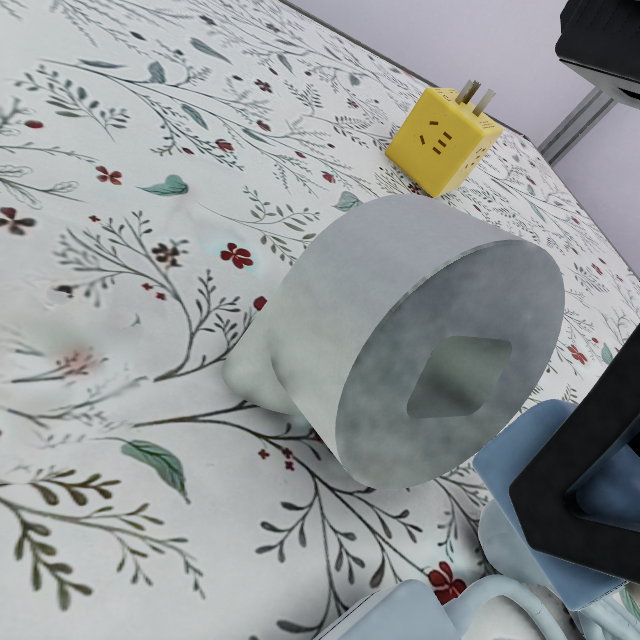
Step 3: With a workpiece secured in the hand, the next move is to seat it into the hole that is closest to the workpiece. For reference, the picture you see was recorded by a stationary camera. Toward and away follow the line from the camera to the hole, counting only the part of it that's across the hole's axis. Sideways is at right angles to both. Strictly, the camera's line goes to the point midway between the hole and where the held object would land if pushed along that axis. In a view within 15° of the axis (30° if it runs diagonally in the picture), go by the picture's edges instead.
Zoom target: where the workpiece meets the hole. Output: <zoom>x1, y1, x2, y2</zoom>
<zoom>250, 200, 640, 590</zoom>
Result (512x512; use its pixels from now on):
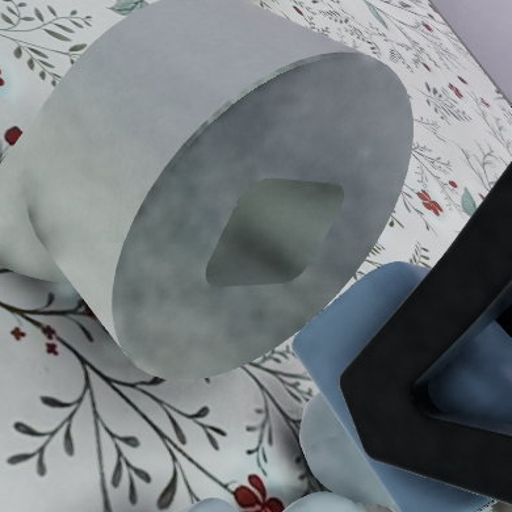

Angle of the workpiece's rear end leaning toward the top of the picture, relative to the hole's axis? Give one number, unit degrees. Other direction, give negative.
-13

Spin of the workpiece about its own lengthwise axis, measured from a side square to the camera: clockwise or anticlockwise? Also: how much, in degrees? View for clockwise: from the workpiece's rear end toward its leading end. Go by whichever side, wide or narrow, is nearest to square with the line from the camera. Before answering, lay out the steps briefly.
Across its leading end, its midline runs from (321, 347) to (424, 262)
Square to the camera, that would run from (313, 345) to (430, 267)
So it's rolled about 18° anticlockwise
Answer: Anticlockwise, 18°

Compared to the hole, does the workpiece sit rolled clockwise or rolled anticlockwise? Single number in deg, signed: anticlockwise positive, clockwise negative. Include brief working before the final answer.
Across its leading end, its midline runs from (321, 347) to (424, 262)
Matched to the hole, that would run from (327, 347) to (418, 262)
So it's rolled about 10° clockwise
Answer: -10
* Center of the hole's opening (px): (277, 234)
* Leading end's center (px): (370, 307)
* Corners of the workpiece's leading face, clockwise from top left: (274, 346), (384, 252), (457, 271), (360, 348)
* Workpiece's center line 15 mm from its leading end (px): (420, 369)
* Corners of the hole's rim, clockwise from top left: (249, 175), (353, 185), (300, 282), (195, 288)
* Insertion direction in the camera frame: [-0.49, -0.47, 0.73]
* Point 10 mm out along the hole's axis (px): (307, 258)
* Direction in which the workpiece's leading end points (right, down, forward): [-0.38, -0.68, 0.63]
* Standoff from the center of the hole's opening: 27.7 mm
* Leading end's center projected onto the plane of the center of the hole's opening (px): (279, 234)
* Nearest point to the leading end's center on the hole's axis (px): (369, 307)
